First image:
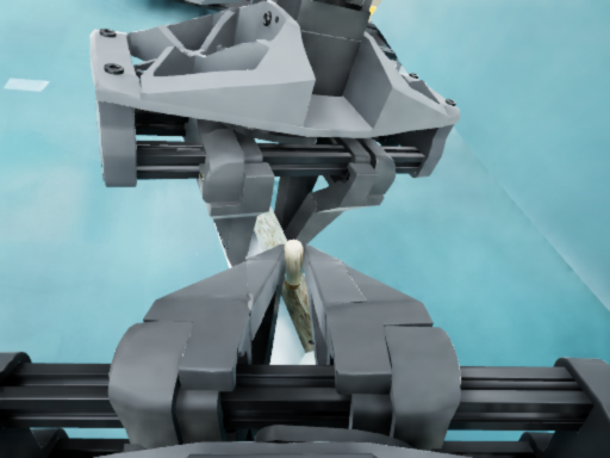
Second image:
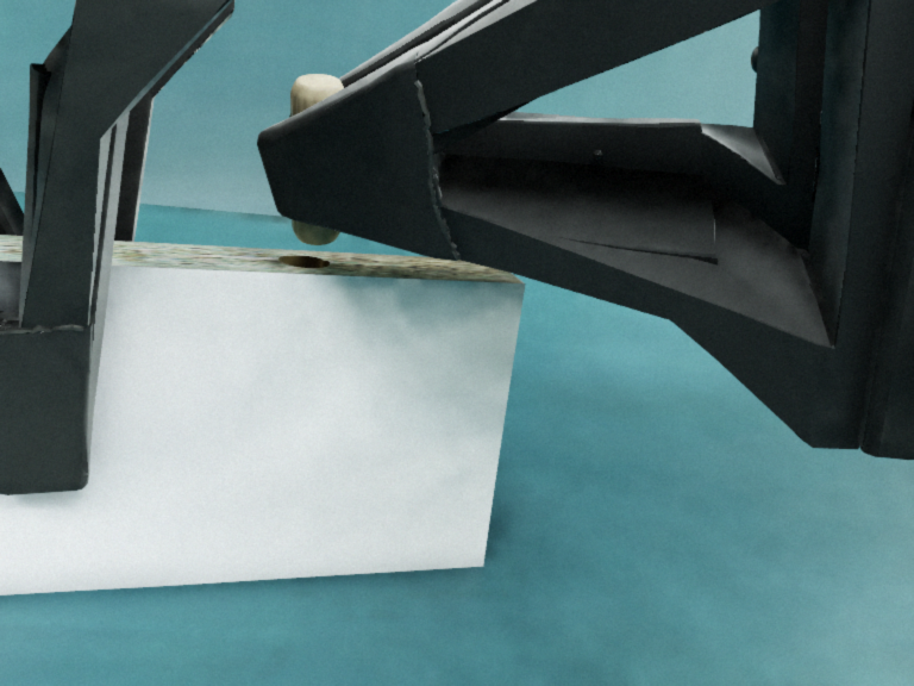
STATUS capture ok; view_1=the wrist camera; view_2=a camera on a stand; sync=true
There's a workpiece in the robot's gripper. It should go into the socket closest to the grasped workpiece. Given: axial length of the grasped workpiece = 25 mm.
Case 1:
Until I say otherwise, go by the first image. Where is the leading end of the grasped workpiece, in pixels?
(293, 280)
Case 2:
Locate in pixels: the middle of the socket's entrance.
(292, 282)
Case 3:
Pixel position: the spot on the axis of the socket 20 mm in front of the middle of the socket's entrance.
(304, 255)
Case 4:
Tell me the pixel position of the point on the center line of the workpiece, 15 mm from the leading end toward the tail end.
(293, 259)
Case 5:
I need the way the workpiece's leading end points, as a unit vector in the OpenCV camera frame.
[-0.02, 0.70, 0.71]
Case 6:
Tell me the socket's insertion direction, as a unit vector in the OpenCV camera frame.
[-0.29, 0.70, 0.66]
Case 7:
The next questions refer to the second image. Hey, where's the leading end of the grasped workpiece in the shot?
(317, 237)
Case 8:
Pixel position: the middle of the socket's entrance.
(304, 261)
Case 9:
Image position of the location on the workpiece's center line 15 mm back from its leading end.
(317, 145)
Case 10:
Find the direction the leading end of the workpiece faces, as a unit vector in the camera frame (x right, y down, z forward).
[-0.11, 0.82, 0.56]
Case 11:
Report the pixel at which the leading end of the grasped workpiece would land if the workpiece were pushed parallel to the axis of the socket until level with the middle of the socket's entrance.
(315, 263)
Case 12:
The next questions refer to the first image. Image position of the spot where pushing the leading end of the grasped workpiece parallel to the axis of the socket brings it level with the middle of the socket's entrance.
(291, 285)
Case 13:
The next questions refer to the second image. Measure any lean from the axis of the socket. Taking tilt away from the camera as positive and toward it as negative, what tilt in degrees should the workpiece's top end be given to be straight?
+16°
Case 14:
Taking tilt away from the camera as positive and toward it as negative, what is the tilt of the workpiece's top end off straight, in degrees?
-16°
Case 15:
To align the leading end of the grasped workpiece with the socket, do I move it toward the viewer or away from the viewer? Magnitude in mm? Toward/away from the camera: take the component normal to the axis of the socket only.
1 mm away
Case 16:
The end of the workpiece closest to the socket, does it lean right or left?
It leans right.
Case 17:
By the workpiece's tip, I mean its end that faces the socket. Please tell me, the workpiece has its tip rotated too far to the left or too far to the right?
Too far to the right.
